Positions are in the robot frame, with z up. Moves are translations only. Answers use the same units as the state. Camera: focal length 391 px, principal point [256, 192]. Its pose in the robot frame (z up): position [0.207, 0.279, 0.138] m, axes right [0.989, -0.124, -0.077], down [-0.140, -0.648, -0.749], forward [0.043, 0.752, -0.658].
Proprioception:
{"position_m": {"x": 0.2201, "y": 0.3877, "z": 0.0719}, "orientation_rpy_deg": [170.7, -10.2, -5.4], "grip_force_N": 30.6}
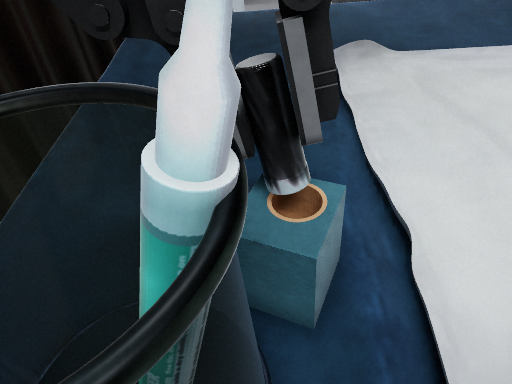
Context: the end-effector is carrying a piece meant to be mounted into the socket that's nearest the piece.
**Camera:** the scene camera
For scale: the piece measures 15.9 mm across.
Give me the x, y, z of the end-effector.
{"x": 0.2201, "y": 0.3877, "z": 0.0719}

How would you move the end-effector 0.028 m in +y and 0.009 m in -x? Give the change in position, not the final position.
{"x": -0.0090, "y": 0.0280, "z": 0.0000}

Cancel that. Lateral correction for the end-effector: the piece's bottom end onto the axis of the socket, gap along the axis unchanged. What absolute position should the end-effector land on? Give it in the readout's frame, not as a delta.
{"x": 0.2221, "y": 0.3828, "z": 0.0719}
